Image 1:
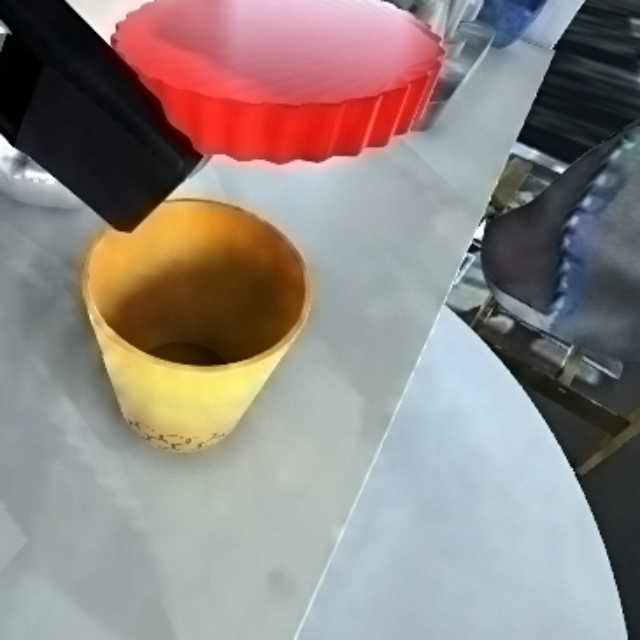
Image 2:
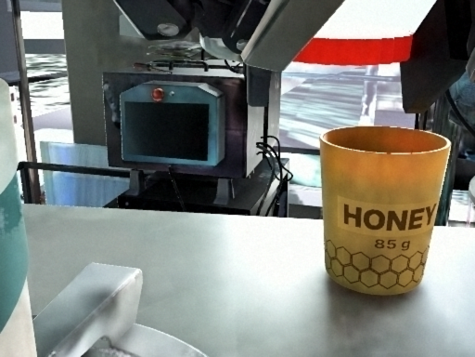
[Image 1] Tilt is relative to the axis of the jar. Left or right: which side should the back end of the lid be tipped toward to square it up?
Right

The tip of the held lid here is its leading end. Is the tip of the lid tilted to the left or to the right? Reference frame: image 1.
The tip is tilted to the right.

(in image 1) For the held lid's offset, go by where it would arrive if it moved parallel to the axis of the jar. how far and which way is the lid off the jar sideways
6.3 mm right

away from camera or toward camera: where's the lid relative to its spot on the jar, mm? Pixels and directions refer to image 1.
away from camera, 18.3 mm
